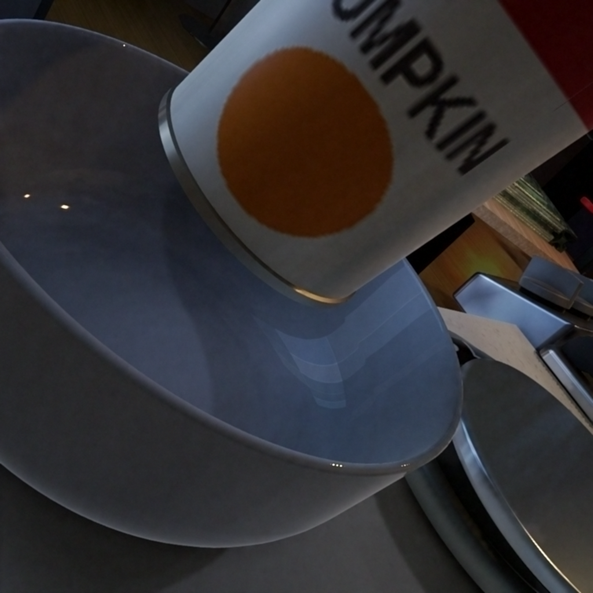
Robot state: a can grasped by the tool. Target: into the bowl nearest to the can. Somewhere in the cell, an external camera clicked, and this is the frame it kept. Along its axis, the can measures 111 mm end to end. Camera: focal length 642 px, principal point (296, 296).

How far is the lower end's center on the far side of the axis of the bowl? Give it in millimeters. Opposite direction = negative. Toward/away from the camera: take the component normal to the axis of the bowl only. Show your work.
Lower end at (265, 194), bowl at (245, 216)
Gap along the axis ≈ 12.7 mm
Pushed straight in, it lands at (240, 225)
Its miss has a component of 10.3 px toward the camera
Scale that way ≈ 1.39 px/mm
Offset = 10.3 / 1.39 = 7.4 mm
Final answer: -7.4

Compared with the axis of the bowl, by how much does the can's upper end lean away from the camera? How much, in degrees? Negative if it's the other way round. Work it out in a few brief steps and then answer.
If it were straight, the can would be seen about 69° from end-on
It's seen about 67° from end-on
Its upper end leans 69 - 67 = 2° toward the camera, so its lower end points away from the camera
Final answer: -2

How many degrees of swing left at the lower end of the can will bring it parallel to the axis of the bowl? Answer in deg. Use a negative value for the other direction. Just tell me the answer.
-10

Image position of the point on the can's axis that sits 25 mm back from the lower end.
(331, 138)

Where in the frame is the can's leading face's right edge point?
(350, 290)

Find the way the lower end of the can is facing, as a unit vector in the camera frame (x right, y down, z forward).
[-0.73, 0.52, 0.45]

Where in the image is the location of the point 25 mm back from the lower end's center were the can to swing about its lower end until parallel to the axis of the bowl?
(320, 125)

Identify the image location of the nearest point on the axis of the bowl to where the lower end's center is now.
(269, 185)
